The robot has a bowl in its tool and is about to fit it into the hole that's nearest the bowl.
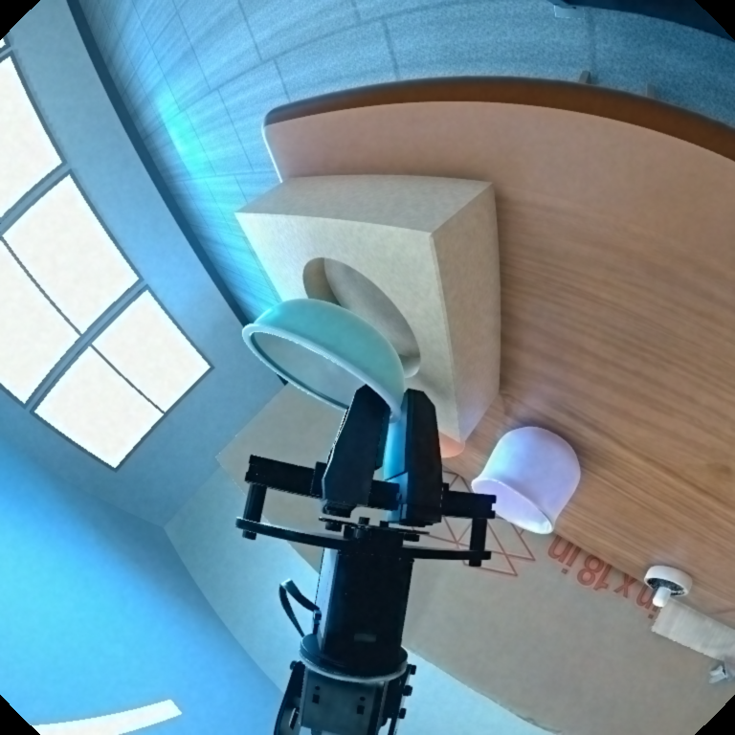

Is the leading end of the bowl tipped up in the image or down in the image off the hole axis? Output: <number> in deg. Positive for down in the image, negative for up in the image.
-15

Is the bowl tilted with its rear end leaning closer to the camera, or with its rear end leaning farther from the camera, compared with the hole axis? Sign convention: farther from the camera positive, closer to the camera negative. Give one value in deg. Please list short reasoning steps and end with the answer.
Leading end at (345, 332)
20 mm back along its center line: (322, 372)
If it were straight, that would be at (312, 365)
The difference has a component of 0.3 px closer to the camera
At about 0.6 px/mm, that's 0.3 / 0.6 = 0.5 mm
Its rear end leans asin(0.5 / 20) = 1° that way, so its leading end points farther from the camera
Final answer: -1

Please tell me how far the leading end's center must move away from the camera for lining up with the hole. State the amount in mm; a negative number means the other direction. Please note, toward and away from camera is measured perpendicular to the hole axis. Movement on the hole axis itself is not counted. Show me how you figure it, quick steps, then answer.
Leading end at (345, 332), hole at (357, 322)
Gap along the axis ≈ 8.6 mm
Pushed straight in, it lands at (359, 319)
Its miss has a component of 3.4 px closer to the camera
Scale that way ≈ 0.96 px/mm
Offset = 3.4 / 0.96 = 3.5 mm
Final answer: 3.5
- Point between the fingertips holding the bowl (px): (393, 390)
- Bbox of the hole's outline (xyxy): [302, 257, 420, 378]
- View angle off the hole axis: 66°
